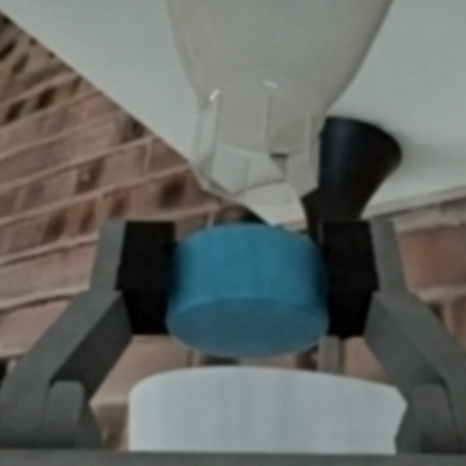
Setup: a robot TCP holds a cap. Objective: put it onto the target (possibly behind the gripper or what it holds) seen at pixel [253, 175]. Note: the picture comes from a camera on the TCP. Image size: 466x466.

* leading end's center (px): [247, 258]
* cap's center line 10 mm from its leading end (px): [247, 306]
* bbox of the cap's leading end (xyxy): [171, 220, 322, 291]
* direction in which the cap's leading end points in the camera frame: [0.02, -0.74, 0.68]
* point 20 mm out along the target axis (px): [241, 273]
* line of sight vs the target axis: 60°

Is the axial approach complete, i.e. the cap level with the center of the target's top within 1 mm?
no
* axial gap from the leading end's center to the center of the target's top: 10.4 mm
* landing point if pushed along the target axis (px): [252, 213]
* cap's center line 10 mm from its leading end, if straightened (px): [241, 307]

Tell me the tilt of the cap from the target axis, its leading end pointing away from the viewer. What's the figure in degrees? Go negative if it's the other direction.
3

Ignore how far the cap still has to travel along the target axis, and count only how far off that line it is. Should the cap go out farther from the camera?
No

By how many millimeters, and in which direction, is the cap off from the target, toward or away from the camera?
15.6 mm away from the camera
